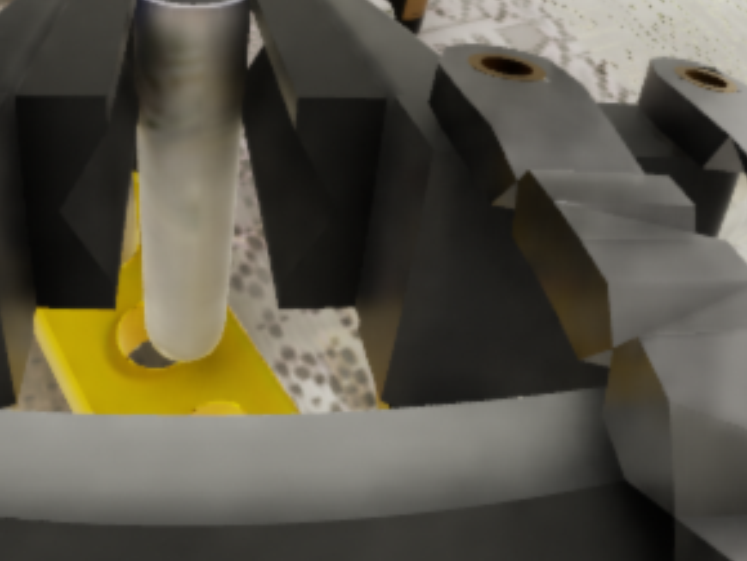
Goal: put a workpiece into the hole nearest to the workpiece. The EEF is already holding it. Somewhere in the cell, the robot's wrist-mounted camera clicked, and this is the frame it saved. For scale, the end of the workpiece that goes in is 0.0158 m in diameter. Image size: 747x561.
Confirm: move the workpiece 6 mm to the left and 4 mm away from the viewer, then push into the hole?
No. Swing the workpiece's back end 13 deg toward the viewer, pivoting on its bottom. Then make that move, and slide it straight in.
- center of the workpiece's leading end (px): (184, 340)
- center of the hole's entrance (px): (156, 334)
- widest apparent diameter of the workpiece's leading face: 65 px
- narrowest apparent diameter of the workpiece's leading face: 49 px
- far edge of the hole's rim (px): (155, 301)
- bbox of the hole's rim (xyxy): [119, 302, 194, 367]
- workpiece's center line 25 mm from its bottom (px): (186, 251)
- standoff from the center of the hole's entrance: 5 mm
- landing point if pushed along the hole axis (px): (184, 351)
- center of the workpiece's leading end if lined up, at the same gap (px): (155, 323)
